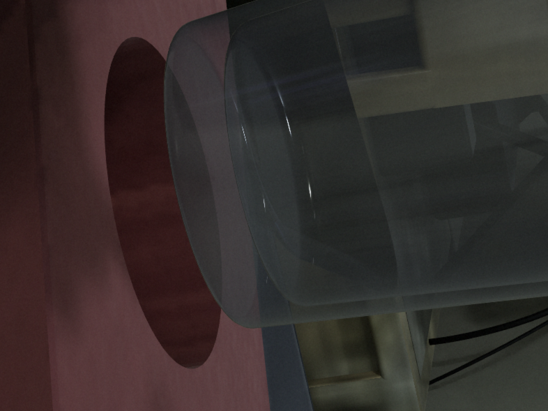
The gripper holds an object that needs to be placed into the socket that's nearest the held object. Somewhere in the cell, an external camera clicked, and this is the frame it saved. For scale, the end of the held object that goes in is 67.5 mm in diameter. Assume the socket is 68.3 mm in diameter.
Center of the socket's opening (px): [169, 202]
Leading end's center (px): [215, 177]
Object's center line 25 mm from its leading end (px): [332, 152]
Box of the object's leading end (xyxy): [159, 26, 261, 328]
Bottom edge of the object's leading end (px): [246, 326]
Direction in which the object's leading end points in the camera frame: [-0.94, 0.18, 0.29]
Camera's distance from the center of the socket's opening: 27.0 cm
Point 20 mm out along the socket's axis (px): [263, 185]
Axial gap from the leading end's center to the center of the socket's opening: 8.7 mm
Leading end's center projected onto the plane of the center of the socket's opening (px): [175, 185]
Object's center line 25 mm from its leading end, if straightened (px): [332, 154]
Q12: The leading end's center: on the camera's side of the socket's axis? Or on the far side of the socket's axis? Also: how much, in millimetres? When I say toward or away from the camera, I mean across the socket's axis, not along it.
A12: 6.6 mm to the far side
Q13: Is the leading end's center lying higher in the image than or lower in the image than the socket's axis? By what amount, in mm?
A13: 3.3 mm higher
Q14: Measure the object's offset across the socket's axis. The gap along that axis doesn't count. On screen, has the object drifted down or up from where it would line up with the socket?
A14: Up
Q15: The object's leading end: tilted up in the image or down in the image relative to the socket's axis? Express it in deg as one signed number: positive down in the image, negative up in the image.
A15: +1
